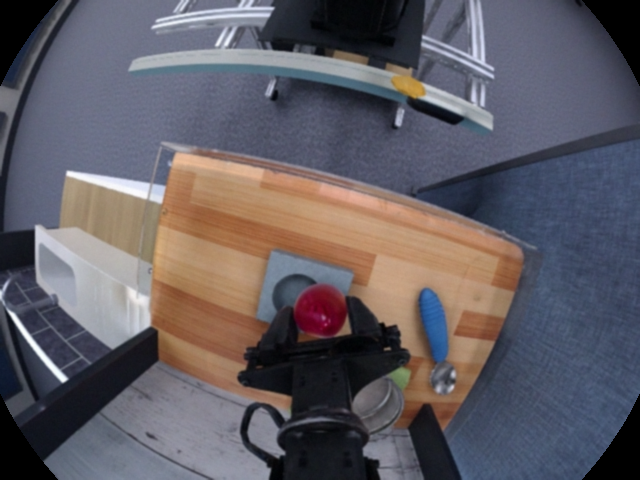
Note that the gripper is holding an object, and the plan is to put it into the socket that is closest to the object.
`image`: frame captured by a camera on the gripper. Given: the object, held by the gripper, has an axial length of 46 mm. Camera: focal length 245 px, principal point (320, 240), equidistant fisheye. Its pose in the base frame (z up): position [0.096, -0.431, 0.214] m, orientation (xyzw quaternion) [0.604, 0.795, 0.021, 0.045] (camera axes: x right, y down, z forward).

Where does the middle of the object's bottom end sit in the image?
(321, 307)

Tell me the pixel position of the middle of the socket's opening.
(297, 298)

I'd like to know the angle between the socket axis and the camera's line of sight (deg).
20

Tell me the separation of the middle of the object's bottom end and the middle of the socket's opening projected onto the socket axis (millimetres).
5.5

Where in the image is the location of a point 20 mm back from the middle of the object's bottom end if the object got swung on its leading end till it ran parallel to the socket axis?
(320, 317)

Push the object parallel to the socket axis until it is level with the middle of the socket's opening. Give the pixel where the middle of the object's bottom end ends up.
(321, 305)

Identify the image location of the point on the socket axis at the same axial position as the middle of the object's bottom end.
(296, 300)

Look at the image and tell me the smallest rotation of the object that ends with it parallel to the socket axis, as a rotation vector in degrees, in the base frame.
[-1, 6, 0]

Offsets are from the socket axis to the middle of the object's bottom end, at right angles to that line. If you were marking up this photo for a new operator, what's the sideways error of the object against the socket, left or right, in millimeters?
Right, 21.1 mm

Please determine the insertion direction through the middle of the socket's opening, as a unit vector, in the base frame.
[0.00, 0.00, -1.00]

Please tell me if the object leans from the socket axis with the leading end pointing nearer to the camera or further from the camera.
Further

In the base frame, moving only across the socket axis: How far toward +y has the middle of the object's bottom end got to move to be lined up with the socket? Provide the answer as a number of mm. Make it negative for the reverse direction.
-21.1
